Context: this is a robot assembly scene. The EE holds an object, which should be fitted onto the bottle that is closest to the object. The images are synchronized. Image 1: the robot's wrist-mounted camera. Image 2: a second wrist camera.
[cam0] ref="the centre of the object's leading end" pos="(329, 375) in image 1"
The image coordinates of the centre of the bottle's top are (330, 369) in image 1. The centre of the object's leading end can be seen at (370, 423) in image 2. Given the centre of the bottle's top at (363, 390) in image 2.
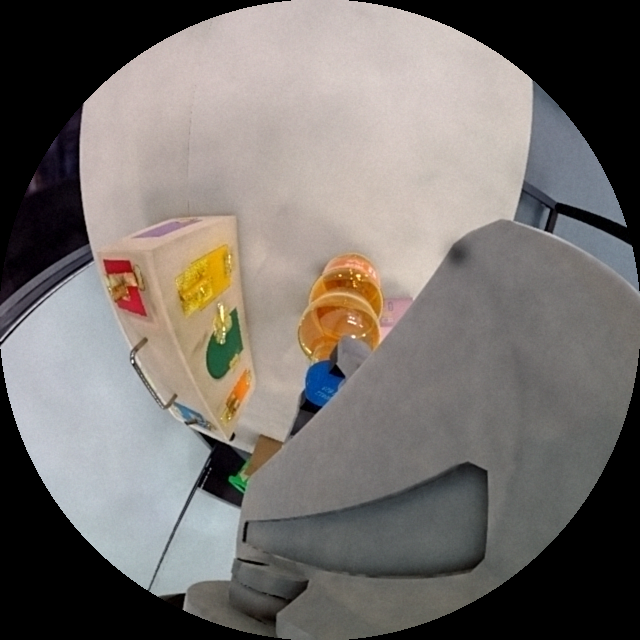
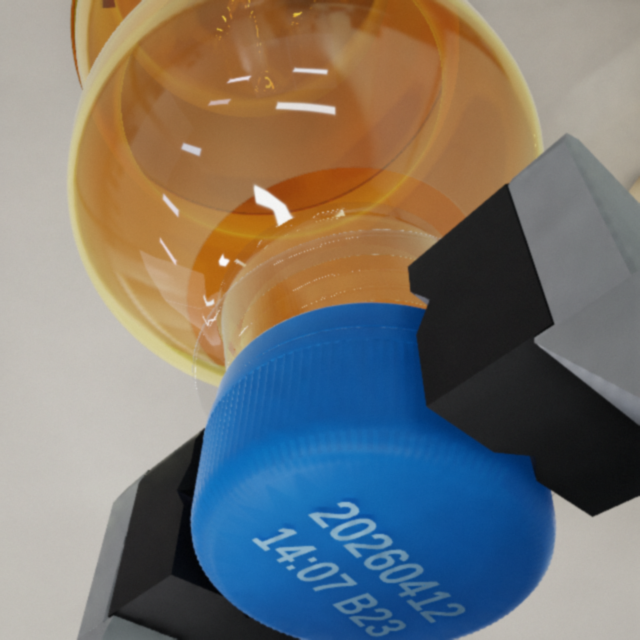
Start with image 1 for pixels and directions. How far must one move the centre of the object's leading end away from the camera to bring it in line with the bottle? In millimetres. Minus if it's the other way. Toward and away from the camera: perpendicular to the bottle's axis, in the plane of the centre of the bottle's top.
-0.1
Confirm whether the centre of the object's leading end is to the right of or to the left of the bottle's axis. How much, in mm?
0.4 mm right
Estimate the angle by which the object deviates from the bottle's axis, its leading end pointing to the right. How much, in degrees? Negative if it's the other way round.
-13
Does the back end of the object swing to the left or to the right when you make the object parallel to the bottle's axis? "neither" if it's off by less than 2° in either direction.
Left
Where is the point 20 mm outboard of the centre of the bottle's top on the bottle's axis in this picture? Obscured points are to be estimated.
(323, 396)
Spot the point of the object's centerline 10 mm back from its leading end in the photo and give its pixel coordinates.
(330, 388)
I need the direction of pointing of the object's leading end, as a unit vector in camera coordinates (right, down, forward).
[-0.01, -0.57, 0.82]
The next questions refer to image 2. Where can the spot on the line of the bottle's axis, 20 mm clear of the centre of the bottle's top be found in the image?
(417, 587)
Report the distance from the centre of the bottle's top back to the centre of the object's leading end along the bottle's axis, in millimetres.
4.4
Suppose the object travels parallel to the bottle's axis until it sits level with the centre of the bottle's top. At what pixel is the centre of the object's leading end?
(360, 388)
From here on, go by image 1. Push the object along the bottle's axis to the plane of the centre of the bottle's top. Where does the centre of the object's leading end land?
(330, 370)
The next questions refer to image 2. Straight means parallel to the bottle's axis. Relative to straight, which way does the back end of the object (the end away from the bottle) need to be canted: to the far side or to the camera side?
Far side
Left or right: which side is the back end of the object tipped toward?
Left
